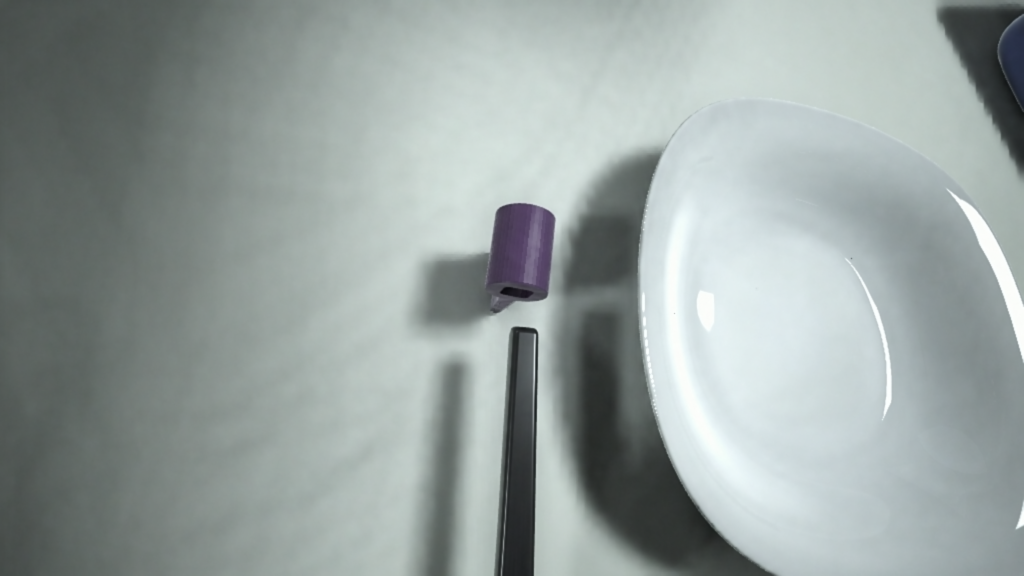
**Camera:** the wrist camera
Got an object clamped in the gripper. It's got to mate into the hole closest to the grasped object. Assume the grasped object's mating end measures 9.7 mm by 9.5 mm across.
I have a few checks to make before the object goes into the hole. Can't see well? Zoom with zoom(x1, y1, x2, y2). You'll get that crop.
zoom(450, 240, 630, 420)
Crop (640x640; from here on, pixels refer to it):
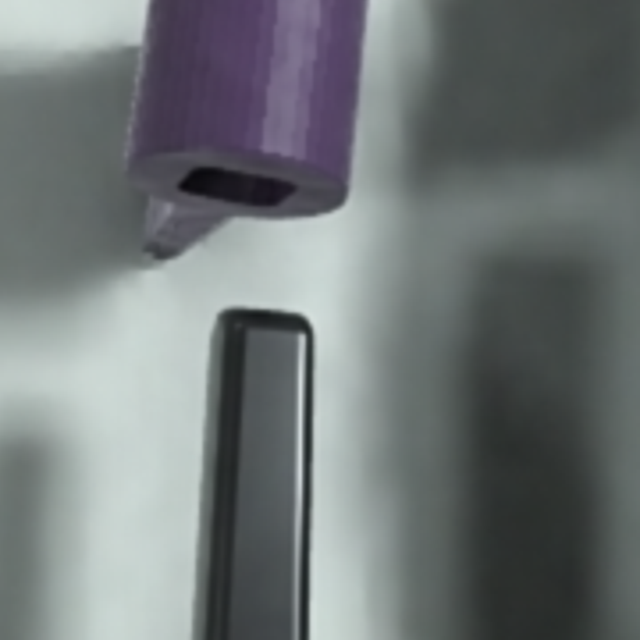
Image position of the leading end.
(262, 310)
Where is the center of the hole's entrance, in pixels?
(236, 187)
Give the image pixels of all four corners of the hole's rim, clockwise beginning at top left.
(197, 163), (304, 184), (272, 209), (172, 191)
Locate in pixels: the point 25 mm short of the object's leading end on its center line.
(250, 574)
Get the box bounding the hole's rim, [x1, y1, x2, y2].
[172, 163, 304, 209]
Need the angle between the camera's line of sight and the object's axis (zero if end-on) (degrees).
79°
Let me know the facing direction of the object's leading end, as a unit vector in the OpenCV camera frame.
[0.05, -0.96, 0.27]
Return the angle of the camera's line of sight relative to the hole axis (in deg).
74°
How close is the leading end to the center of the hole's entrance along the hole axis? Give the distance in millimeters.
11.3 mm
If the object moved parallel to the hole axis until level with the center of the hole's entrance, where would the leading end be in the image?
(275, 200)
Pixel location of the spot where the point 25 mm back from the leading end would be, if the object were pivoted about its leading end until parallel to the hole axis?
(233, 572)
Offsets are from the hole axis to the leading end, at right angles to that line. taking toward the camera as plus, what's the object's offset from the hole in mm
-2.9 mm
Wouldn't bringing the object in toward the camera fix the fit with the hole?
Yes
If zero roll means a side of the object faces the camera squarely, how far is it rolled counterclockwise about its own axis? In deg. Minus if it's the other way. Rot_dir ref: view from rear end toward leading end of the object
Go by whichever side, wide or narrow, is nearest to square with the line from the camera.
-13
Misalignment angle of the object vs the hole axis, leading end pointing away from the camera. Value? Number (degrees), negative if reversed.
-1
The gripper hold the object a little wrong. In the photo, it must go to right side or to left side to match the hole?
Left side
